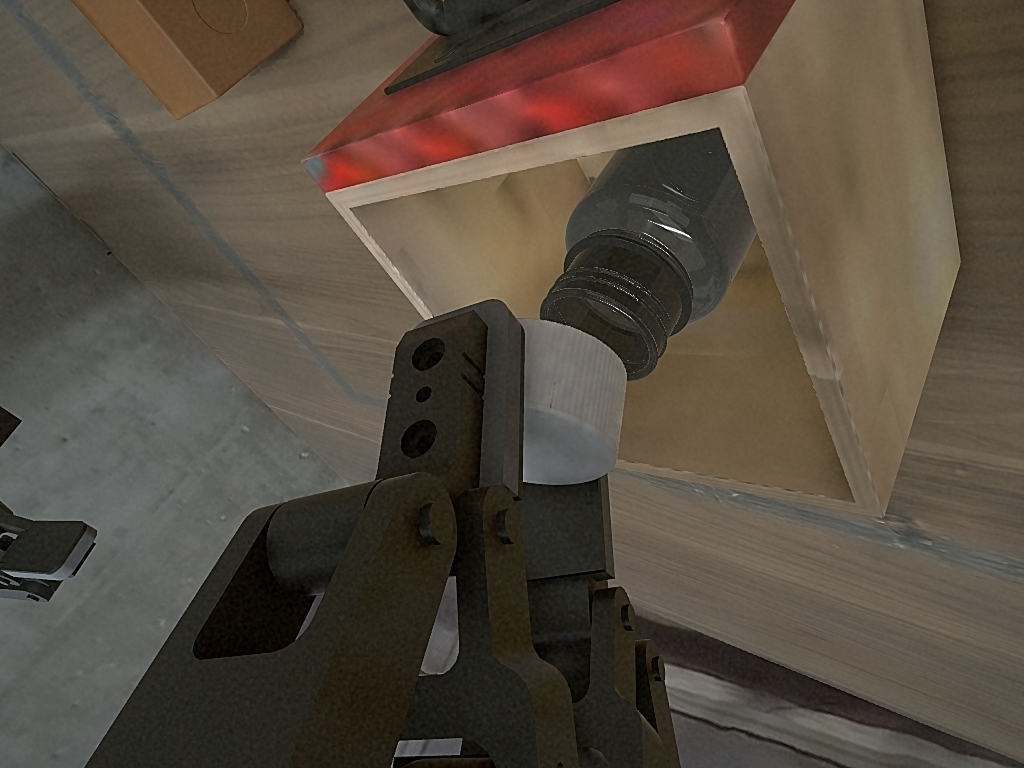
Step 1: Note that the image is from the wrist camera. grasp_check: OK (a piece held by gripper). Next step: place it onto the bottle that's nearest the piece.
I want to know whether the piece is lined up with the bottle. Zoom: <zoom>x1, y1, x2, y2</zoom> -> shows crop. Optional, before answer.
<zoom>340, 50, 820, 530</zoom>
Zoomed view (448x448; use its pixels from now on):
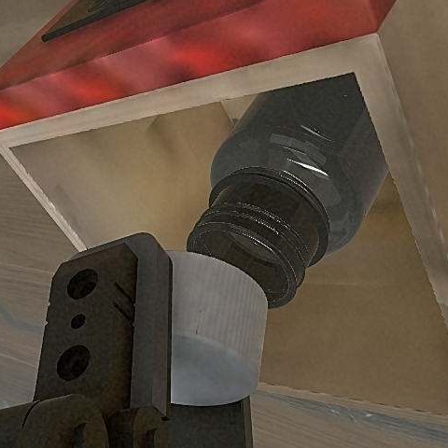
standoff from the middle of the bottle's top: 25.5 mm
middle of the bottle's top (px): (237, 270)
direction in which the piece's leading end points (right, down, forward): [0.18, -0.86, 0.48]
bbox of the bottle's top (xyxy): [184, 226, 295, 311]
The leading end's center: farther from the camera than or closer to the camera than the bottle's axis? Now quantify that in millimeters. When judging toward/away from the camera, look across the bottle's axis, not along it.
18.7 mm closer
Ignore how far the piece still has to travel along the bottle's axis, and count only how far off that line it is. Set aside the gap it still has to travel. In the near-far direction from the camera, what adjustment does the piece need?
Move it farther from the camera.
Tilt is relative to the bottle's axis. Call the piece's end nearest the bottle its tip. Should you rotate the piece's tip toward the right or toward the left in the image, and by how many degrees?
Toward the right, 19°
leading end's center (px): (185, 298)
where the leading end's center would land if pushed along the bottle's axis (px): (235, 219)
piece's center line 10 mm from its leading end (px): (177, 337)
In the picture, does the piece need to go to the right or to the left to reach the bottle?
It needs to go to the right.
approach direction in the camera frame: [0.50, -0.75, 0.44]
